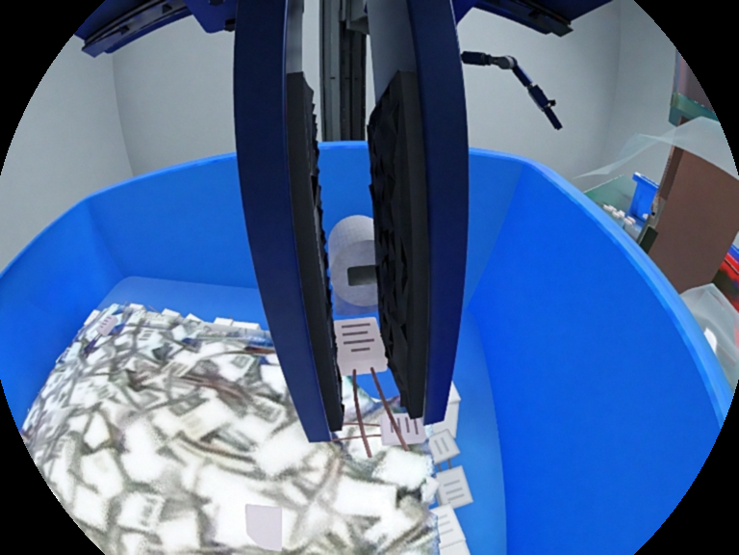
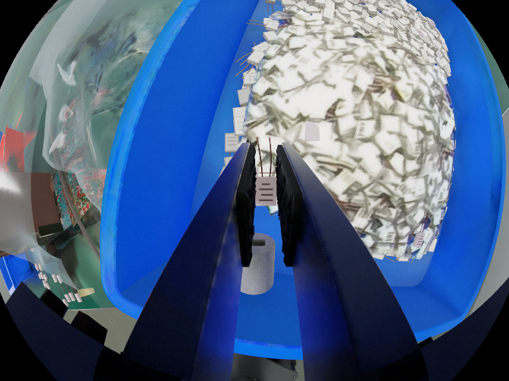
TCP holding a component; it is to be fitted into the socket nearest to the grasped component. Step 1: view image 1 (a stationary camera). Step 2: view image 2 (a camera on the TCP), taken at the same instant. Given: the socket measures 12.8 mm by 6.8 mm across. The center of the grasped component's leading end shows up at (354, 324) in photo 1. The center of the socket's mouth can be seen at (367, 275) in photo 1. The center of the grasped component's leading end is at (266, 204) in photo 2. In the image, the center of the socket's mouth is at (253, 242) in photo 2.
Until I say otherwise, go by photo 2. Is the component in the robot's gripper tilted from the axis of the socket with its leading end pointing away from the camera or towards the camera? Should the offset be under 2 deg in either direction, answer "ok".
ok

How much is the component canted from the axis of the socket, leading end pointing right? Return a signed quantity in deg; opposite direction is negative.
0

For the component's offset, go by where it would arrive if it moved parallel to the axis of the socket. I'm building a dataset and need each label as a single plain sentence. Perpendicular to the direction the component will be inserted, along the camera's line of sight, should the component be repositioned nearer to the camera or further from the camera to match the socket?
It should be repositioned nearer to the camera.

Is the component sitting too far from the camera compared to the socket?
Yes
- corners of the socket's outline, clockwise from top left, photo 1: (346, 267), (387, 263), (387, 282), (348, 286)
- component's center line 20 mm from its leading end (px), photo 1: (367, 388)
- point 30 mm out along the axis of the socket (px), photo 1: (388, 337)
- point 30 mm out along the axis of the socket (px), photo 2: (252, 189)
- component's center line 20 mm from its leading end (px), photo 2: (265, 165)
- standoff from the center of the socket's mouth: 21.0 mm
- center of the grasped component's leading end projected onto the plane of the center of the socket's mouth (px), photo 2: (265, 240)
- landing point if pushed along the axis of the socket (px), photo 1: (347, 284)
